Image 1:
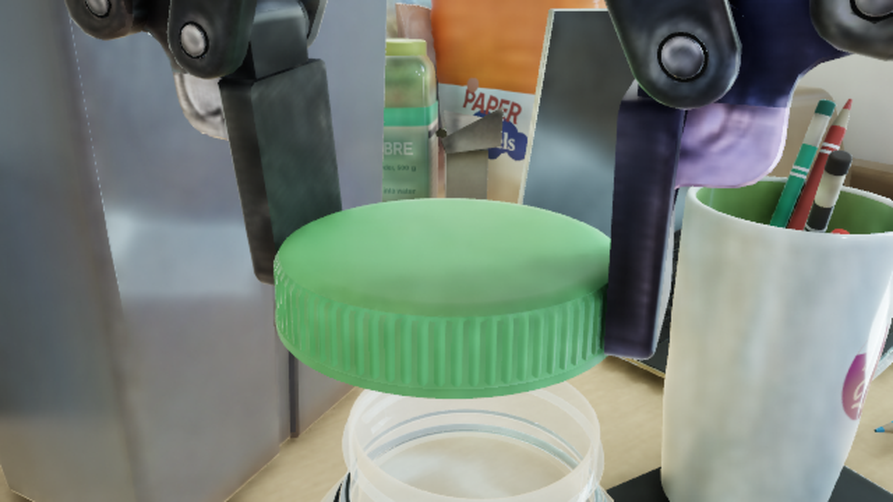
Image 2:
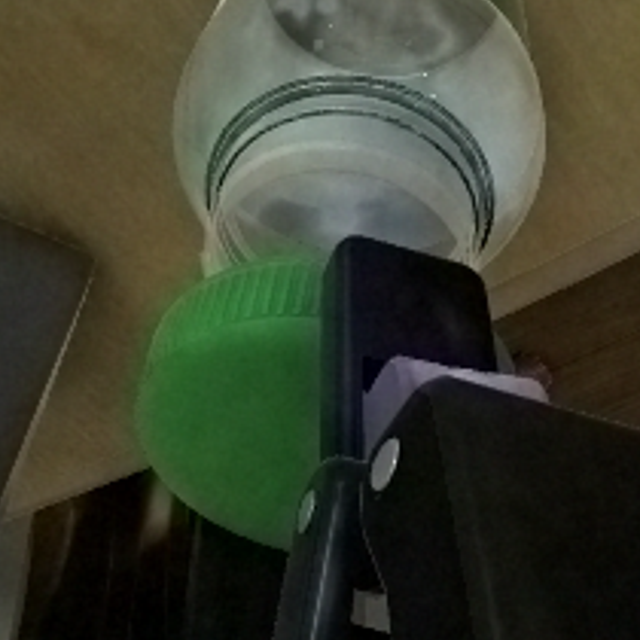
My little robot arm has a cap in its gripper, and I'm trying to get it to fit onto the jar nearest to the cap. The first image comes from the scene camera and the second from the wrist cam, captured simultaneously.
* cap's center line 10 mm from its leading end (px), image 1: (449, 253)
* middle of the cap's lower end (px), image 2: (330, 399)
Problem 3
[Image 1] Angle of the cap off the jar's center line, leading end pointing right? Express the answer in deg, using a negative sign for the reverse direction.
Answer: 0
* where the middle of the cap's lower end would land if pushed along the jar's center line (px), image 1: (447, 419)
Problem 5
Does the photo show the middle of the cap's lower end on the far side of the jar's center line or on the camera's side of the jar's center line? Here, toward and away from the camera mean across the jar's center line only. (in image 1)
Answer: camera's side
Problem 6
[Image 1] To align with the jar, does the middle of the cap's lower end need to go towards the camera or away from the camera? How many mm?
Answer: 1.5 mm away
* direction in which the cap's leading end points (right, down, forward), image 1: [-0.01, 0.94, 0.34]
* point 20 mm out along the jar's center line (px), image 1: (476, 321)
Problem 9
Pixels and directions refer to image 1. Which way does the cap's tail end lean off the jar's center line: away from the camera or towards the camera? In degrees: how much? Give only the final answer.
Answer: 1° away
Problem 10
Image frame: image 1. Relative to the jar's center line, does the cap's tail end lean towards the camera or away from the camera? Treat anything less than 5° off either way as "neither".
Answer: neither
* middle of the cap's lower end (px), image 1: (449, 306)
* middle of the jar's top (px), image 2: (336, 279)
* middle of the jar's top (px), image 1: (473, 415)
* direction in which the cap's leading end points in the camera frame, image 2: [0.18, -0.58, 0.80]
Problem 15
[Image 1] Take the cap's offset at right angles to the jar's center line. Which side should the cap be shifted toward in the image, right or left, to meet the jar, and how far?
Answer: Right, 4.9 mm
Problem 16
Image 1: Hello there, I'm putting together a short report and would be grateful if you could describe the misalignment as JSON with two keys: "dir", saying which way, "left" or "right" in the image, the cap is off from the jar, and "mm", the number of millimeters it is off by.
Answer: {"dir": "left", "mm": 4.9}
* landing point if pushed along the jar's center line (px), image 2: (345, 300)
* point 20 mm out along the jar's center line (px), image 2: (323, 361)
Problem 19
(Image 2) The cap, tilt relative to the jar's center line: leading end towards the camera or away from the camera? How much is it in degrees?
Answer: 0°
